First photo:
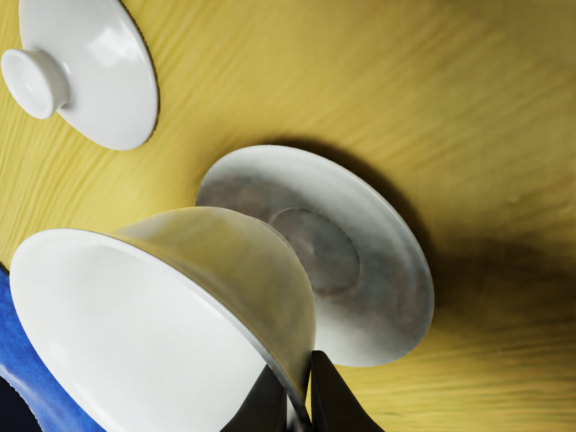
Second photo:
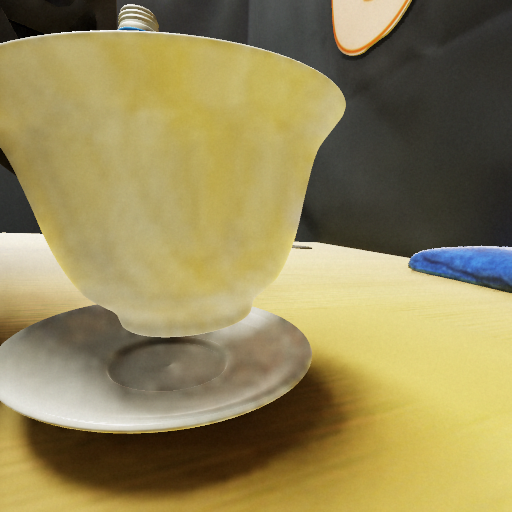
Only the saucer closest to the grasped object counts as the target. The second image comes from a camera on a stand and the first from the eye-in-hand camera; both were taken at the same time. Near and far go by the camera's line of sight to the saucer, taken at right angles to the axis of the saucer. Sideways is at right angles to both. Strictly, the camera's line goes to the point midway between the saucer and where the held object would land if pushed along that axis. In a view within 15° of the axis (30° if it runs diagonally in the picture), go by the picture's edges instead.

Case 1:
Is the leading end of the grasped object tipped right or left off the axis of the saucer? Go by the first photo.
left

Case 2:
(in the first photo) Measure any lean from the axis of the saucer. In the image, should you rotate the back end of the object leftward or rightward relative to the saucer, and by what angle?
Leftward, 3°

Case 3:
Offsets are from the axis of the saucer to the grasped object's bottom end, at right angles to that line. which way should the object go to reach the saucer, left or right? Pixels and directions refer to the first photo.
right

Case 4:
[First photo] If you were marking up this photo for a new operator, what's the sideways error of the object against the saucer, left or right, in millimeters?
Left, 13 mm

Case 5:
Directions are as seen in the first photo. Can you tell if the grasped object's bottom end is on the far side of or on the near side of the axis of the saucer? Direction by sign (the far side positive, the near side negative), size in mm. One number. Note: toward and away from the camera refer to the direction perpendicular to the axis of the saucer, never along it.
-1

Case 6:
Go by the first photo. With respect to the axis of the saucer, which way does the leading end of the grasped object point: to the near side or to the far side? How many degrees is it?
5 degrees to the far side

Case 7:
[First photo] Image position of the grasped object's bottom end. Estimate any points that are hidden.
(252, 261)

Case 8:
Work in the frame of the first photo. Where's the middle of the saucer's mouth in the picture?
(298, 269)

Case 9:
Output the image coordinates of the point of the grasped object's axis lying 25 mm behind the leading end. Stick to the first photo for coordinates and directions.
(210, 311)

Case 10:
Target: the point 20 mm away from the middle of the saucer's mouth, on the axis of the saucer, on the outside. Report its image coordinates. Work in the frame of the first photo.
(267, 307)

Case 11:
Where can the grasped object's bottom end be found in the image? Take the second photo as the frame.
(188, 312)

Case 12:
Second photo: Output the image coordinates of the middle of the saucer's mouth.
(171, 333)

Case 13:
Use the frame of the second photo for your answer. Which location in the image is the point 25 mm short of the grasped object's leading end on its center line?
(182, 226)

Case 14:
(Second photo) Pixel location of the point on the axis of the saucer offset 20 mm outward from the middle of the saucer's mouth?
(173, 273)

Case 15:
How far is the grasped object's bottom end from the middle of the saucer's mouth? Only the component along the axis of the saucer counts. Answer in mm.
11 mm

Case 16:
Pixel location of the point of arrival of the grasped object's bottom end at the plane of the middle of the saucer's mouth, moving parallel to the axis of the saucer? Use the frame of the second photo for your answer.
(187, 348)

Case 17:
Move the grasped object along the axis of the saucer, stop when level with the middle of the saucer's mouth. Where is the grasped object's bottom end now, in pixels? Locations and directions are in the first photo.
(269, 242)

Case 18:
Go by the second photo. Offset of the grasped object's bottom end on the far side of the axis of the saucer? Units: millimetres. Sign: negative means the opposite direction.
-12

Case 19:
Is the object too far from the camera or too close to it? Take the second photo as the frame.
Too close to the camera, by 12 mm.
